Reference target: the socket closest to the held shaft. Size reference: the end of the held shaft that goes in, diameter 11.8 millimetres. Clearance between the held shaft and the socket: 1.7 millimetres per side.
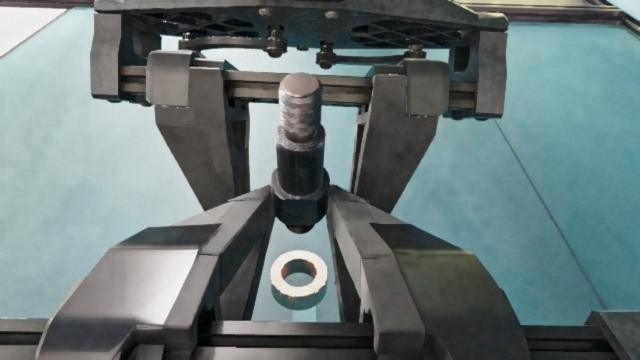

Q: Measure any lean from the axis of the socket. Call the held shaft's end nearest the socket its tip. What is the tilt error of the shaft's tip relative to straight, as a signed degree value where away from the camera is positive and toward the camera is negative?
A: +11°

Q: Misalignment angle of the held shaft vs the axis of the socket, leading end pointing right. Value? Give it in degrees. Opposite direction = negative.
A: 0

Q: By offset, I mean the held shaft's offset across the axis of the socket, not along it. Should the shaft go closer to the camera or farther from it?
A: Farther

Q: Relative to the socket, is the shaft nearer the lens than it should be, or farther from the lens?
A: Nearer

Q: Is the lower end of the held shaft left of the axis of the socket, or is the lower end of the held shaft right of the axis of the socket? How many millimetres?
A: 0 mm

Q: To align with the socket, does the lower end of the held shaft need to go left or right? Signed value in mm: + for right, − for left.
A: 0
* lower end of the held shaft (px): (299, 222)
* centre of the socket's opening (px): (299, 272)
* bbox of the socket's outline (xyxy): [281, 258, 316, 286]
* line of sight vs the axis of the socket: 38 degrees
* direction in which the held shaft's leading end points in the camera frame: [-0.04, 0.63, 0.77]
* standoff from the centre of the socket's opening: 32 mm
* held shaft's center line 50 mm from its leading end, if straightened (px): (299, 108)
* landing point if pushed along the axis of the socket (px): (299, 275)
